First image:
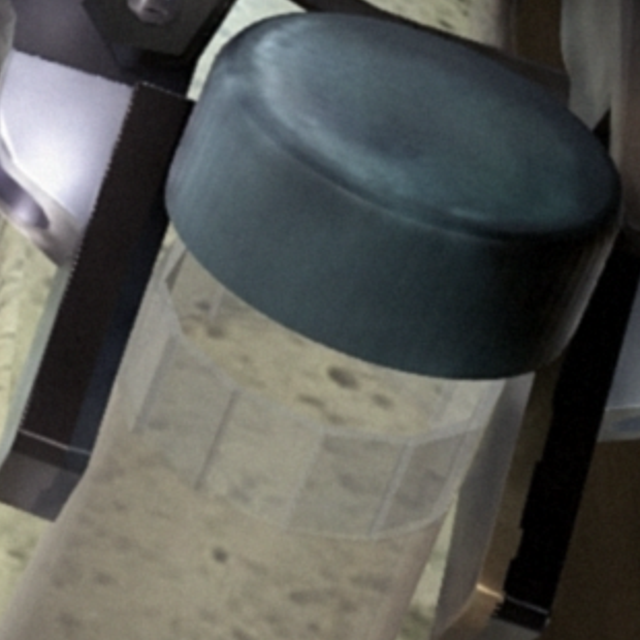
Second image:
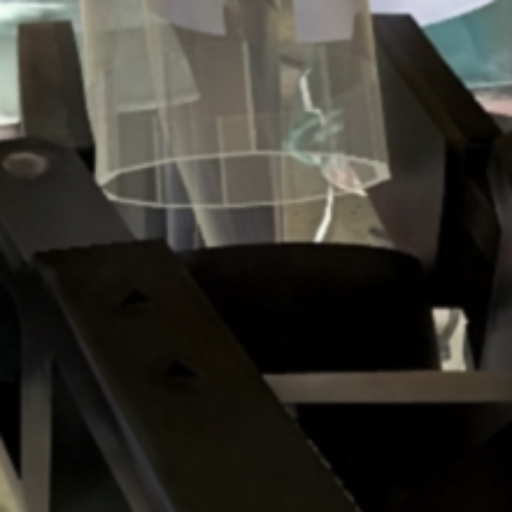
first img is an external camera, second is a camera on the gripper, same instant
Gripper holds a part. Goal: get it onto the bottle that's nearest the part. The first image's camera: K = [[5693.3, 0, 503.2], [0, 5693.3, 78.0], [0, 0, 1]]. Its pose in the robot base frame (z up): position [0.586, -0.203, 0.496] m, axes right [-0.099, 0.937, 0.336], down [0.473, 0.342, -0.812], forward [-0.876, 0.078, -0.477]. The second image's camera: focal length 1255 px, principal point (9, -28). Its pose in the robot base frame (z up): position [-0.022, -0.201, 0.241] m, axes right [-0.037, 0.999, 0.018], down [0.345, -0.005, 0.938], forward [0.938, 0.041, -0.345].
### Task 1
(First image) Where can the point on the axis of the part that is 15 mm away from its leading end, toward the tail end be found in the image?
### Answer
(423, 123)
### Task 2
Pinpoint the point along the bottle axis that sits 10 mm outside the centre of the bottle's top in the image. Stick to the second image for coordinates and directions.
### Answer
(244, 268)
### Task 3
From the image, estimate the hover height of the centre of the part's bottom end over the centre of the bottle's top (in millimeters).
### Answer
11 mm
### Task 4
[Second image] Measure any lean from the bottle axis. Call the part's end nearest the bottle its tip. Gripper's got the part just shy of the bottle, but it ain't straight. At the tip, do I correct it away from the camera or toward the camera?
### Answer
Toward
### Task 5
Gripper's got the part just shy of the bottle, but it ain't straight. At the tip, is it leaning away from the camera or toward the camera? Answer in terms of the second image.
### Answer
Away
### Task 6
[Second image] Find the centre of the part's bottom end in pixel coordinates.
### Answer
(245, 278)
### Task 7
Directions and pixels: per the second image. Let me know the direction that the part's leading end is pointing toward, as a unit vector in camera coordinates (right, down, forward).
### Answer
[-0.03, -0.91, 0.41]
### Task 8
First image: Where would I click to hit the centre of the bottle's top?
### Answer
(328, 328)
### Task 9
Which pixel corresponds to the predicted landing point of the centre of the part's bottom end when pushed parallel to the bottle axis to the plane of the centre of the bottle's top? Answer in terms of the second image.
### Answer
(238, 187)
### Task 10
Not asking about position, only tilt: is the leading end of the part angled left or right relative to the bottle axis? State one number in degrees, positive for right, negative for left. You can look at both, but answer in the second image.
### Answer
-1
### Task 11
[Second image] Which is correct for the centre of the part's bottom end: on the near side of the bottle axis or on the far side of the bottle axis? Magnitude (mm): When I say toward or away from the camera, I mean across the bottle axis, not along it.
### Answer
Far side, 3 mm
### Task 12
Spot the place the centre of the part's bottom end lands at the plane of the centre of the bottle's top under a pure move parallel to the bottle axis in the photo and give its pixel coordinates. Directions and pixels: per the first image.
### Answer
(331, 349)
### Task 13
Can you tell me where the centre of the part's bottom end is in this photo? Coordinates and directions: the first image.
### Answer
(369, 257)
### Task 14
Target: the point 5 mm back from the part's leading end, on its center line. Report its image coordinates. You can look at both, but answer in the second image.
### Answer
(250, 322)
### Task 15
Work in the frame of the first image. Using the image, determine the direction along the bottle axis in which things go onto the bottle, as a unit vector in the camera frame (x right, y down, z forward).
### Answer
[-0.34, 0.81, 0.48]
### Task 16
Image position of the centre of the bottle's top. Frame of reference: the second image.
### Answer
(237, 182)
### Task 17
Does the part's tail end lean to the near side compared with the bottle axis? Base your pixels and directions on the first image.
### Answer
No
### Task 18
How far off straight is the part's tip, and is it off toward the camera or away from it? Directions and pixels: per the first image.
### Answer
4°, toward the camera
